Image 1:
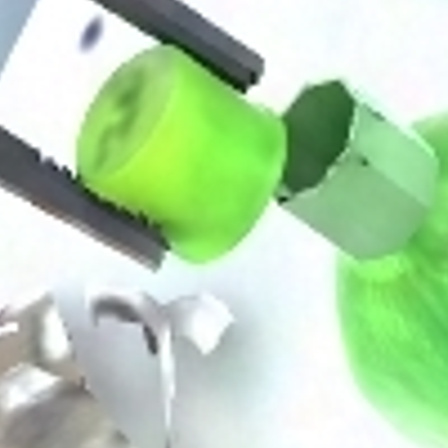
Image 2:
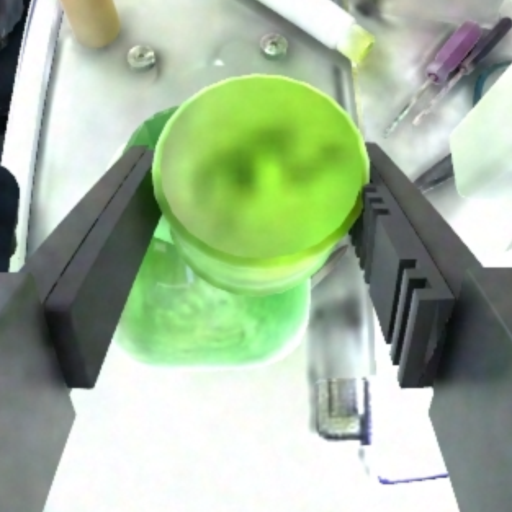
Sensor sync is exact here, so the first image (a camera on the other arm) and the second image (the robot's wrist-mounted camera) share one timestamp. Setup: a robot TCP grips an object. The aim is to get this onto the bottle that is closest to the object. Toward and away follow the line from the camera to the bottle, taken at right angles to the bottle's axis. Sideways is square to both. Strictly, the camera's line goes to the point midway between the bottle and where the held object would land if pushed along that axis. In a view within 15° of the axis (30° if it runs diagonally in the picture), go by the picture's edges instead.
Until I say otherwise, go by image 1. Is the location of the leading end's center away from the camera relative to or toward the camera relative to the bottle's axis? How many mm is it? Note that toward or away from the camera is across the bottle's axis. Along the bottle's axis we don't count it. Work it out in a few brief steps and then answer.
Image 1: leading end at (228, 186), bottle at (309, 137)
Image 2: leading end at (254, 211), bottle at (184, 157)
Let g be the gap along the axis, d the offset away from image 1's camera, and s the offset downward in image 1
s ≈ 18.4 mm
In image 1 it looks 9.8 mm out along the axis: 0.8 g + 0.6 d - 0.01 s = 9.8
In image 2 it looks -14.6 mm out along the axis: 0.42 g - 0.83 d - 0.37 s = -14.6
Solving: g = 3.9 mm, d = 11.4 mm
Answer: Away, 11.4 mm

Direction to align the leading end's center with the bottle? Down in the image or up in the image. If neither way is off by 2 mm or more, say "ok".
Up
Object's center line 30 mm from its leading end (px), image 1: (141, 114)
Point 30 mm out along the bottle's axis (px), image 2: (169, 88)
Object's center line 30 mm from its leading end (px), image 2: (250, 157)
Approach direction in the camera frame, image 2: [-0.05, 0.20, 0.98]
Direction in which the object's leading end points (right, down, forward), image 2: [0.02, 0.17, 0.99]
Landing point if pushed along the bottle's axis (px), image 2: (253, 217)
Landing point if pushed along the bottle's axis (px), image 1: (239, 194)
